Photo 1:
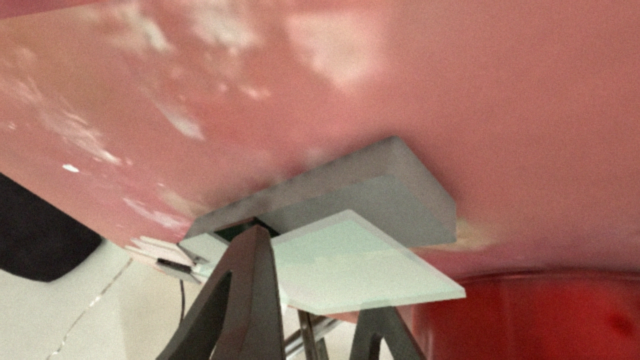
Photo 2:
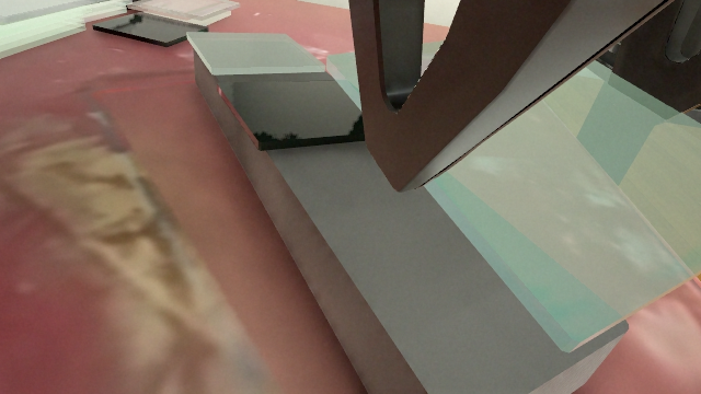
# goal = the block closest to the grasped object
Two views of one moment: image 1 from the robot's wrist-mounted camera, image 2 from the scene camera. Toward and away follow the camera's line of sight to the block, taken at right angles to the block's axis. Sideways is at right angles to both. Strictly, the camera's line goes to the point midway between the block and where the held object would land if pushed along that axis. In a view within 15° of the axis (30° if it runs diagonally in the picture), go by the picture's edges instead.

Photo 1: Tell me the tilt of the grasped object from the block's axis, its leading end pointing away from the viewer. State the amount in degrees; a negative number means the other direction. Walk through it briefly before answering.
Leading end at (329, 277)
10 mm back along its center line: (327, 304)
If it were straight, that would be at (322, 303)
The difference has a component of 0.2 px toward the viewer
At about 0.68 px/mm, that's 0.2 / 0.68 = 0.3 mm
Its rear end leans asin(0.3 / 10) = 2° that way, so its leading end points away from the viewer
So: +2
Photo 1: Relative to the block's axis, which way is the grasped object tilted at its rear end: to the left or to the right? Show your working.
Leading end at (329, 277)
10 mm back along its center line: (327, 304)
If it were straight, that would be at (322, 303)
The difference has a component of 5.1 px to the right
At about 2.8 px/mm, that's 5.1 / 2.8 = 1.8 mm
Its rear end leans asin(1.8 / 10) = 10° that way, so its leading end points to the left
So: Right
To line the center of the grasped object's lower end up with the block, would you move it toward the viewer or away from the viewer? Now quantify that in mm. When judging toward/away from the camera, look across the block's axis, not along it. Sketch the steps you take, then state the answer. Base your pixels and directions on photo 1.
Photo 1: leading end at (329, 277), block at (342, 227)
Photo 2: leading end at (545, 132), block at (419, 225)
Let g be the gap along the axis, d the offset away from photo 1's camera, and s the offset to the right in photo 1
s ≈ -0.3 mm
In photo 1 it looks 19.4 mm out along the axis: 0.88 g + 0.47 d = 19.4
In photo 2 it looks 19.3 mm across the axis (right is positive): -1.0 d = 19.3
Solving: g = 32.4 mm, d = -19.3 mm
So: 19.3 mm away
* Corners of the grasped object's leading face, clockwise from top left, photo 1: (200, 265), (353, 205), (464, 289), (318, 309)
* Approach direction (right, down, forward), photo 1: [0.27, -0.76, 0.59]
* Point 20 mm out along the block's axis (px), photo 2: (439, 158)
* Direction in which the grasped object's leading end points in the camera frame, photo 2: [-0.11, 0.70, 0.70]
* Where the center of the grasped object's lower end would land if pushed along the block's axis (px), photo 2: (494, 247)
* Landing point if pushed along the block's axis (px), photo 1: (347, 207)
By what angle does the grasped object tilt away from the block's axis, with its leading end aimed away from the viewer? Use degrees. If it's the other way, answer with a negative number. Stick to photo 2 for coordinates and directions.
+10
